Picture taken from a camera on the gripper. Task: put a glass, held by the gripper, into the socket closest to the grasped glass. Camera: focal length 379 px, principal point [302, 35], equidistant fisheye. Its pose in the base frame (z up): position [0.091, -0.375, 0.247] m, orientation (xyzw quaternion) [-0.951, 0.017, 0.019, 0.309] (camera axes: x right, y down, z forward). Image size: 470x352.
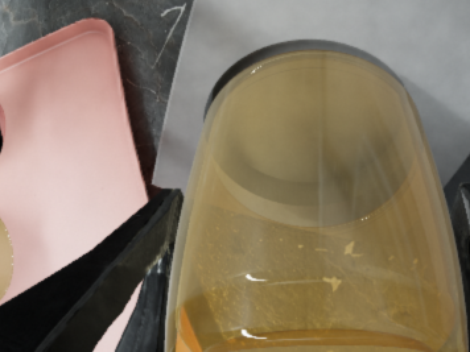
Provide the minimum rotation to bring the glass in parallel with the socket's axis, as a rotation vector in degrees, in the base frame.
[7, 0, 0]

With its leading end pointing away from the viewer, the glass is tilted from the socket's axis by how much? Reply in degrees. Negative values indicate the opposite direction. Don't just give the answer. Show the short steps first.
If it were straight, the glass would be seen about 41° from end-on
It's seen about 35° from end-on
Its tail end leans 41 - 35 = 6° toward the viewer, so its leading end points away from the viewer
So: 6

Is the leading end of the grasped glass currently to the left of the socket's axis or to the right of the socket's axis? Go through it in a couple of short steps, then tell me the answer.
Leading end at [313, 153], socket at [309, 136]
Gap along the axis ≈ 10.1 mm
Pushed straight in, it lands at [312, 137]
Its miss has a component of 3.4 px to the right
Scale that way ≈ 2.5 px/mm
Offset = 3.4 / 2.5 = 1.4 mm
So: Right

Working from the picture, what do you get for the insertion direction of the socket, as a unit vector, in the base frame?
[0.00, 0.86, -0.51]
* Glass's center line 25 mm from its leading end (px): [314, 196]
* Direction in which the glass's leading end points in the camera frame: [0.01, -0.29, 0.96]
